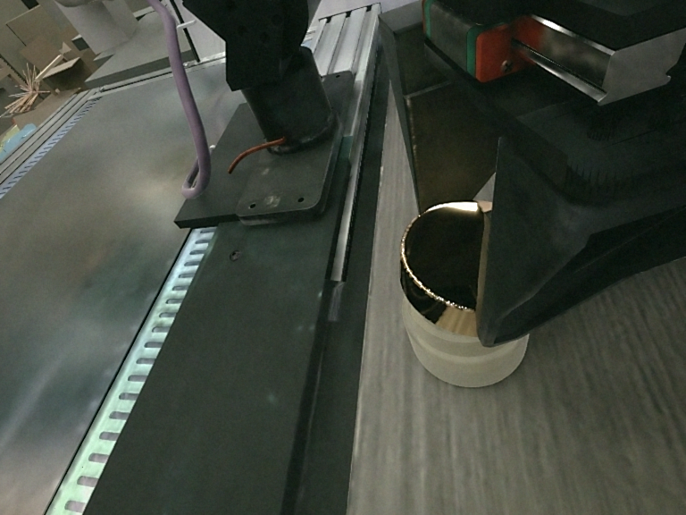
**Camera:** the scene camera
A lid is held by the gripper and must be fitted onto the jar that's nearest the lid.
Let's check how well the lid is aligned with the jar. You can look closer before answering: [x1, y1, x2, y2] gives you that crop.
[320, 160, 600, 440]
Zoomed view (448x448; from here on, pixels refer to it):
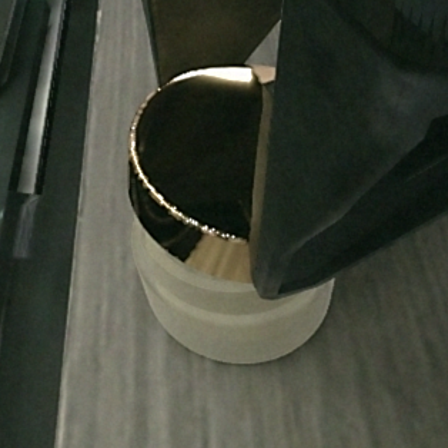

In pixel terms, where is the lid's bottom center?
(240, 184)

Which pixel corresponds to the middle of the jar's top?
(227, 204)

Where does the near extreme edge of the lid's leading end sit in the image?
(249, 284)

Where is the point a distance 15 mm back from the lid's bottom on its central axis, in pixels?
(251, 142)

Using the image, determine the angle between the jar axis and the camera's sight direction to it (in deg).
32.5°

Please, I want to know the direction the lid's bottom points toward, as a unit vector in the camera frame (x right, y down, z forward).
[0.10, 0.67, 0.74]

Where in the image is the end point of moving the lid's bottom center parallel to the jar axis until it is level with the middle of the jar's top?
(241, 198)

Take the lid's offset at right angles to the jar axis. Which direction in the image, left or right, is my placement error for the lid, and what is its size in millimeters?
Right, 3.4 mm

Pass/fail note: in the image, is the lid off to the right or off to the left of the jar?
Off to the right

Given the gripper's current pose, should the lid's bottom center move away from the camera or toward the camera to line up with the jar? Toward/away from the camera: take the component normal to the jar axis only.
Toward

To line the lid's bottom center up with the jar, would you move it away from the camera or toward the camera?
Toward

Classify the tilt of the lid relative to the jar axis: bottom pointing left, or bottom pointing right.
Left

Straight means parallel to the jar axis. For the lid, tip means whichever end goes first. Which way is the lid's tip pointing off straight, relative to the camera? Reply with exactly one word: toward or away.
toward

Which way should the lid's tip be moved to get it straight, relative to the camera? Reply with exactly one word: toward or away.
away
